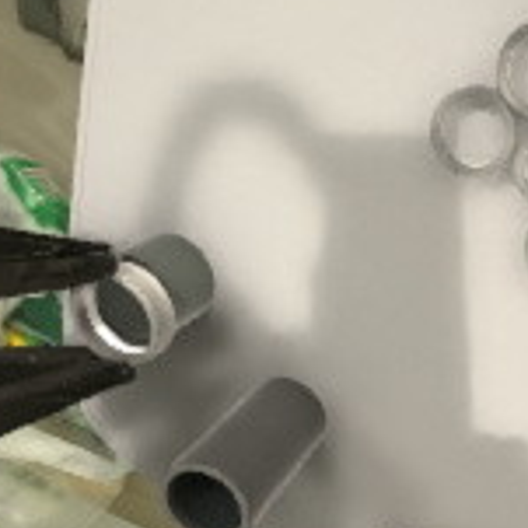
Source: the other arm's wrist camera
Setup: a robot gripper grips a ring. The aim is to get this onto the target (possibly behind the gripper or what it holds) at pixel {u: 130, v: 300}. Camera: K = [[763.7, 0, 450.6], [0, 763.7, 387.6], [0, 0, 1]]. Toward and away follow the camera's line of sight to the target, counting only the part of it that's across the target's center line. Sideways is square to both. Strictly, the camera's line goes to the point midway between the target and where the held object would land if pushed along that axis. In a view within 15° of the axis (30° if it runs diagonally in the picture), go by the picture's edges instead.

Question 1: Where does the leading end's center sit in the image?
(132,309)
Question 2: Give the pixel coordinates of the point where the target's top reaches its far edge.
(99,318)
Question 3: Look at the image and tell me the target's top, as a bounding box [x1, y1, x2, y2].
[87, 254, 174, 345]
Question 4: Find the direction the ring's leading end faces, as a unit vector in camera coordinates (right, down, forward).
[0.27, -0.43, 0.86]
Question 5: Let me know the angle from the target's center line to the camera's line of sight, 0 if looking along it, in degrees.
42.2
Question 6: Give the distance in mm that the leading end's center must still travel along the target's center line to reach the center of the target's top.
6.2 mm
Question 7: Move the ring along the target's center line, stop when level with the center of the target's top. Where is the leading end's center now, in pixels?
(146,301)
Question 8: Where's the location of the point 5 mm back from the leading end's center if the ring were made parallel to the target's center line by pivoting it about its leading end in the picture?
(120,316)
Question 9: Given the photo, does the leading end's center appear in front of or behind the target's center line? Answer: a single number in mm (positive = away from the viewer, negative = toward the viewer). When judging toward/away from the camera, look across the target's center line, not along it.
-4.4
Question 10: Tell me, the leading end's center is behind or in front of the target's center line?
in front
